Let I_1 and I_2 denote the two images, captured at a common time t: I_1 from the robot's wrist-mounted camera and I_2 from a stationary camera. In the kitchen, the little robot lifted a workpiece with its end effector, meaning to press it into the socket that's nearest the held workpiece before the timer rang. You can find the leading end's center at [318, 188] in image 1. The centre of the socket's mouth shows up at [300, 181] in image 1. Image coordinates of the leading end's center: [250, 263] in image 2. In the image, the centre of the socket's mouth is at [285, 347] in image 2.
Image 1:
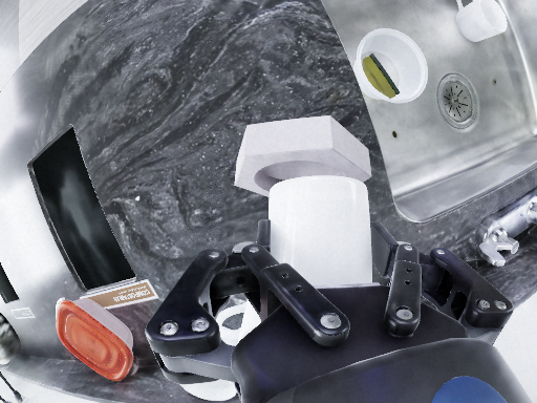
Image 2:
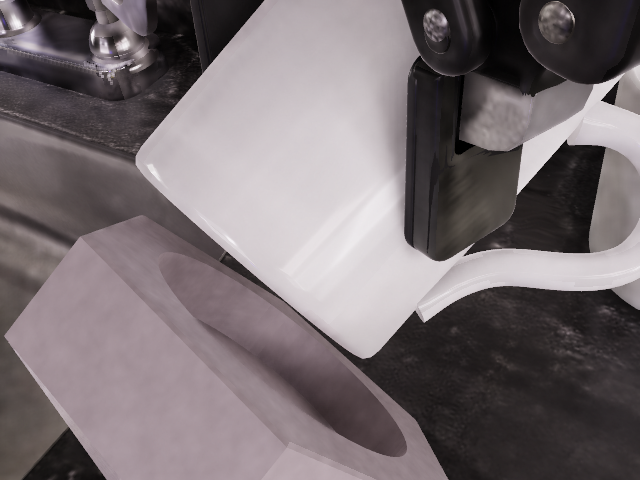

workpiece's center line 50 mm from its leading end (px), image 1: [319, 262]
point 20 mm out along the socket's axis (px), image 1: [300, 207]
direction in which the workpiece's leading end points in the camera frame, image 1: [0.01, -0.98, 0.19]
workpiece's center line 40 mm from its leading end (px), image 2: [368, 126]
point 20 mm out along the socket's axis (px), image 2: [340, 278]
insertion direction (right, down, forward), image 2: [-0.62, 0.79, 0.05]
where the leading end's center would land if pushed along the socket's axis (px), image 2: [220, 301]
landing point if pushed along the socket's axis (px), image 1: [317, 174]

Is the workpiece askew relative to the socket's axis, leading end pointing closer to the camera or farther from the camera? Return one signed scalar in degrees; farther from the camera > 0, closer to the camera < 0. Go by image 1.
-6

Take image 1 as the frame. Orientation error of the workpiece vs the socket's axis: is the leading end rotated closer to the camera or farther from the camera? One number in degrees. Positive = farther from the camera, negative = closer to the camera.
-6

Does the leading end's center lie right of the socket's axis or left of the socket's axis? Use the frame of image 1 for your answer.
right

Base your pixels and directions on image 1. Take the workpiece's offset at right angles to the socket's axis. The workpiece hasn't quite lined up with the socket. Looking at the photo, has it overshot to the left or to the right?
It has overshot to the right.

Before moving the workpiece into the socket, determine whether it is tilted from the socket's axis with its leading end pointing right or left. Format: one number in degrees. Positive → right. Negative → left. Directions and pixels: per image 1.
-1

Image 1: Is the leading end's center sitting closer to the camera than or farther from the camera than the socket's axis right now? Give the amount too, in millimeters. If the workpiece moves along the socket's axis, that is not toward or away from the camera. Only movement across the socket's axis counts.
closer, 13 mm

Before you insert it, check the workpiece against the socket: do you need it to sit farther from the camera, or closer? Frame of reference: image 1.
Farther

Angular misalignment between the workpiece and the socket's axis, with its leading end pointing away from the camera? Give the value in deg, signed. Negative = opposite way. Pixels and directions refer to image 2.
-6

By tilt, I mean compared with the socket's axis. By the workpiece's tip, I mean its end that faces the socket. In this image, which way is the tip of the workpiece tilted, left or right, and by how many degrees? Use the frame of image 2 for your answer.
Left, 2 degrees

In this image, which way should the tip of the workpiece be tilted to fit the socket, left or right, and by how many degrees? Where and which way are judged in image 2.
Right, 2 degrees

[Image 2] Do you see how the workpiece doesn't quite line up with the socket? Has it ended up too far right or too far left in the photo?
It's ended up too far left.

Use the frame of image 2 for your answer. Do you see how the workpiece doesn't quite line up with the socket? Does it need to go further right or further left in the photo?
It needs to go further right.
